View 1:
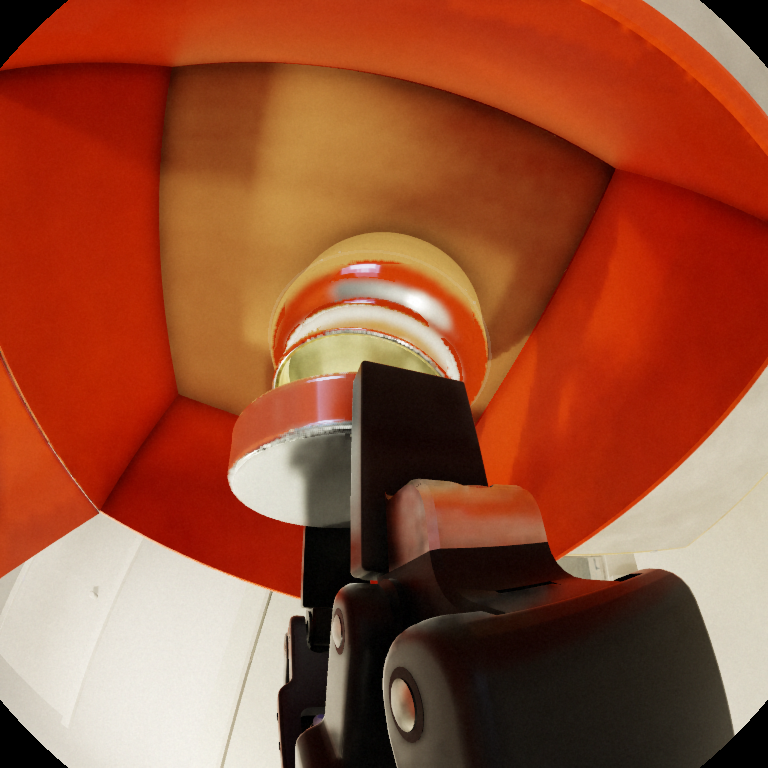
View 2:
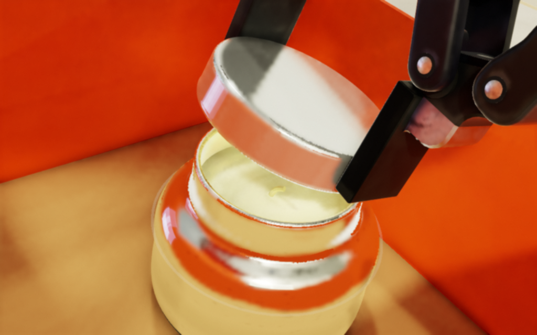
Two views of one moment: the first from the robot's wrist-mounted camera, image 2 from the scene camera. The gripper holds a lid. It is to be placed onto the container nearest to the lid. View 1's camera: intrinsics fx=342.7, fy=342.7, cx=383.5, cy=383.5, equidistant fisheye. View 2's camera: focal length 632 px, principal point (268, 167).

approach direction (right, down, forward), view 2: [-0.16, 0.77, 0.62]
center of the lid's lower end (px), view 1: (349, 448)
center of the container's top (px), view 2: (281, 163)
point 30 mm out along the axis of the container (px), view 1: (338, 495)
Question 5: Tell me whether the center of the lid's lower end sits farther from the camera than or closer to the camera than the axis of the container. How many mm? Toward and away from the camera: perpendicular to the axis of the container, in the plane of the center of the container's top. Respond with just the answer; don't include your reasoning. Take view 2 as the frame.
0 mm
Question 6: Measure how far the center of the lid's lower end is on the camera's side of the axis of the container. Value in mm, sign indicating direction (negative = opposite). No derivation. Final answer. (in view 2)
0
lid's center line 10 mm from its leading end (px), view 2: (302, 101)
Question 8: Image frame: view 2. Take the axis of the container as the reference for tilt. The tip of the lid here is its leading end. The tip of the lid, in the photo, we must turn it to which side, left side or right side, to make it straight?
right
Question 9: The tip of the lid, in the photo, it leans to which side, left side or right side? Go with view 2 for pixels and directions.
left
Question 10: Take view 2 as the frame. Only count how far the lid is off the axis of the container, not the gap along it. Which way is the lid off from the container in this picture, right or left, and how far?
Left, 1 mm
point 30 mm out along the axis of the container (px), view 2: (298, 88)
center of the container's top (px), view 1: (360, 412)
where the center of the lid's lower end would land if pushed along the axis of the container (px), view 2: (279, 162)
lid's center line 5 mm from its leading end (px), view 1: (351, 465)
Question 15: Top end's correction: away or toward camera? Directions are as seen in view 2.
toward
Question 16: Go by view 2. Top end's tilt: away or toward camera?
away
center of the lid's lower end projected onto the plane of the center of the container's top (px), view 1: (360, 410)
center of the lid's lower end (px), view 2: (287, 126)
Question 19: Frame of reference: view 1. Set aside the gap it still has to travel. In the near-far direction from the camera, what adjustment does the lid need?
Move it farther from the camera.
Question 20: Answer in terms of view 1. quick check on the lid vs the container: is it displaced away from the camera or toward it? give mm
toward the camera, 1 mm
